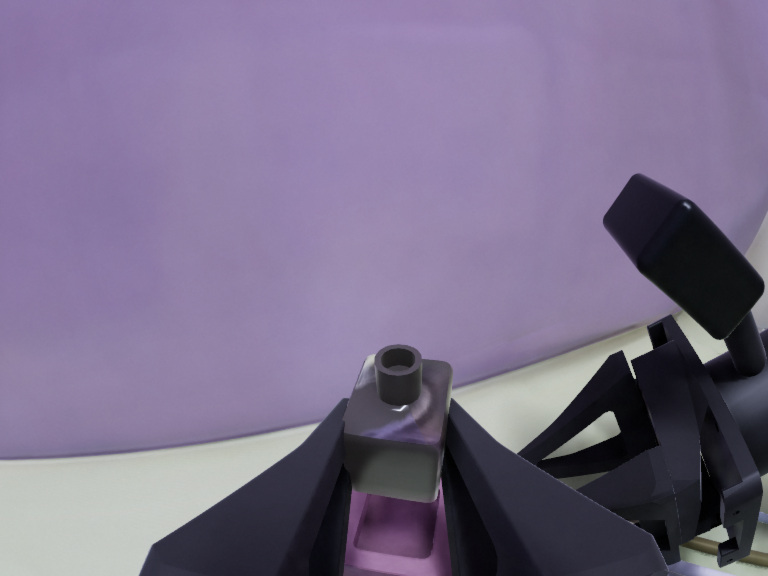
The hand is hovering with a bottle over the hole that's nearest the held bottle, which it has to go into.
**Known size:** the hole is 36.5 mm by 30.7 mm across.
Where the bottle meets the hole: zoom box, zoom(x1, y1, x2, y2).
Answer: zoom(230, 166, 640, 576)
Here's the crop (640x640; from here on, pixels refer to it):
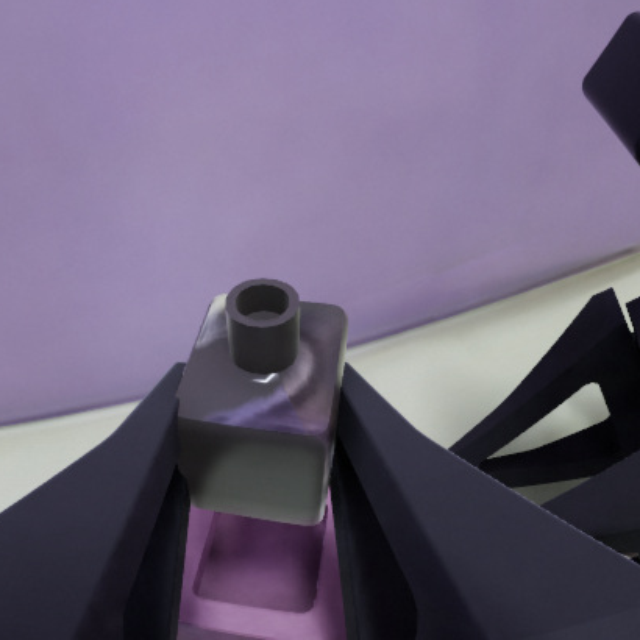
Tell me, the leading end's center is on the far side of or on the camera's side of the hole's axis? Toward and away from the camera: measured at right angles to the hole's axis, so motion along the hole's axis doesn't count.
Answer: camera's side
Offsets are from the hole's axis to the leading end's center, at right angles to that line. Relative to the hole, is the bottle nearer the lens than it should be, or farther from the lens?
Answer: Nearer
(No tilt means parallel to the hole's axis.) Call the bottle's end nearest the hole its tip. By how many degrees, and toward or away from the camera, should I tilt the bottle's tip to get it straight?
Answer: 4.4 degrees, toward the camera.
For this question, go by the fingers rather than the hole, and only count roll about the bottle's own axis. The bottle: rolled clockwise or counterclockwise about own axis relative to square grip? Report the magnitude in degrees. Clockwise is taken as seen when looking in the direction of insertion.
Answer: 12.0° clockwise
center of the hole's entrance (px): x=264, y=547
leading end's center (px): x=267, y=454
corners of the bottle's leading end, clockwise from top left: x=223, y=387, x=340, y=404, x=321, y=532, x=183, y=508
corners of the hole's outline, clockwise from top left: x=221, y=485, x=329, y=500, x=313, y=615, x=189, y=596
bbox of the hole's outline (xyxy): [189, 485, 329, 615]
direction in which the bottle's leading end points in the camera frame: [0.01, 0.86, 0.52]
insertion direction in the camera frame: [0.01, 0.89, 0.45]
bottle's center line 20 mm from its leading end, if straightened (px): x=270, y=386
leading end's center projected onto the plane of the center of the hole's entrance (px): x=263, y=560
